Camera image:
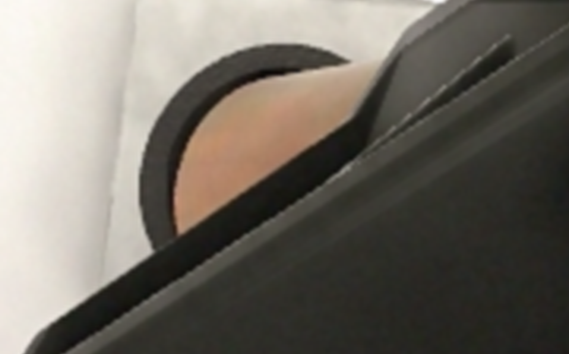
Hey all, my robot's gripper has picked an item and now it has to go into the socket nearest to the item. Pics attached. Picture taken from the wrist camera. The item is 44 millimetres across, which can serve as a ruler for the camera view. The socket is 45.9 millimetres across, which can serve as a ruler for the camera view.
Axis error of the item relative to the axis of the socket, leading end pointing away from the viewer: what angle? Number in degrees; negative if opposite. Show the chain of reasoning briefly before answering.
Leading end at [283, 190]
10 mm back along its center line: [305, 192]
If it were straight, that would be at [287, 205]
The difference has a component of 5.8 px toward the viewer
At about 5.31 px/mm, that's 5.8 / 5.31 = 1.1 mm
Its back end leans asin(1.1 / 10) = 6° that way, so its leading end points away from the viewer
Answer: 6
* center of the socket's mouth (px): [278, 179]
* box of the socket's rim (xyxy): [165, 67, 386, 292]
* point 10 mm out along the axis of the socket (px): [282, 192]
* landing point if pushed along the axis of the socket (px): [279, 176]
